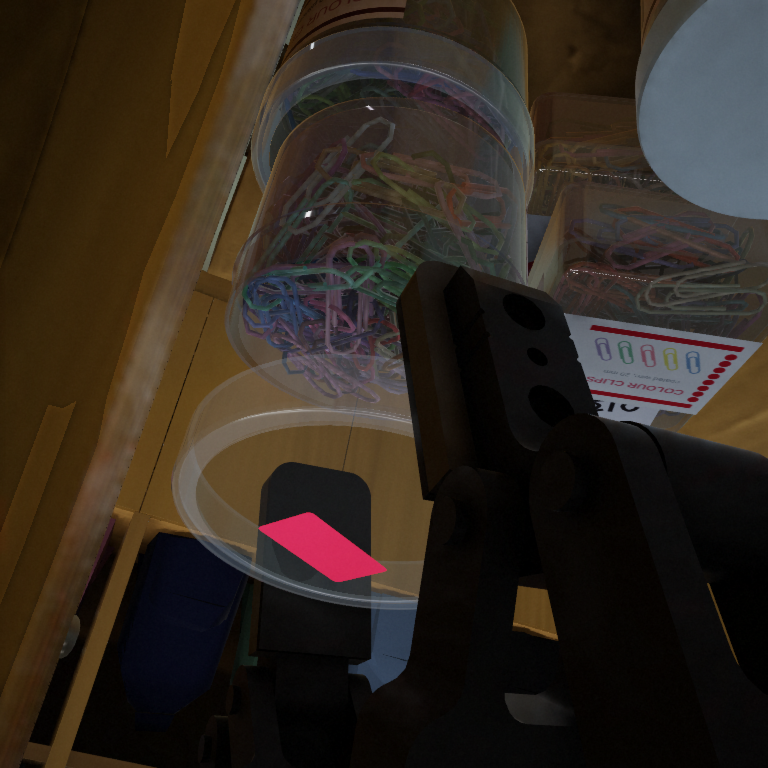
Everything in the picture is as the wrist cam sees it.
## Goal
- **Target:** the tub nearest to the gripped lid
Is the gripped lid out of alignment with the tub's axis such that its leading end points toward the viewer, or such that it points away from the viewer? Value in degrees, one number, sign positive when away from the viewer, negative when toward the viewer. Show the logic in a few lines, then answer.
Leading end at x=366, y=476
10 mm back along its center line: x=358, y=528
If it were straight, that would be at x=357, y=533
The difference has a component of 3.8 px toward the viewer
At about 2.01 px/mm, that's 3.8 / 2.01 = 1.9 mm
Its tail end leans asin(1.9 / 10) = 11° that way, so its leading end points away from the viewer
So: +11
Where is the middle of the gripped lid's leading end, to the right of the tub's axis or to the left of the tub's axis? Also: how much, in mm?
right, 2.4 mm
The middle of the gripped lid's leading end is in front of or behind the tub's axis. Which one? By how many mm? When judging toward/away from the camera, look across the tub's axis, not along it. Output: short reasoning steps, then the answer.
Leading end at x=366, y=476, tub at x=372, y=352
Gap along the axis ≈ 28.3 mm
Pushed straight on, it lands at x=388, y=336
Its miss has a component of 18.4 px toward the viewer
Scale that way ≈ 2.82 px/mm
Offset = 18.4 / 2.82 = 6.5 mm
So: in front, 6.5 mm
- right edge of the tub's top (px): x=507, y=373
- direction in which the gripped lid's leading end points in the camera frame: [0.11, -0.75, 0.65]
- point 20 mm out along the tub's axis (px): x=357, y=445
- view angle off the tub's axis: 58 degrees
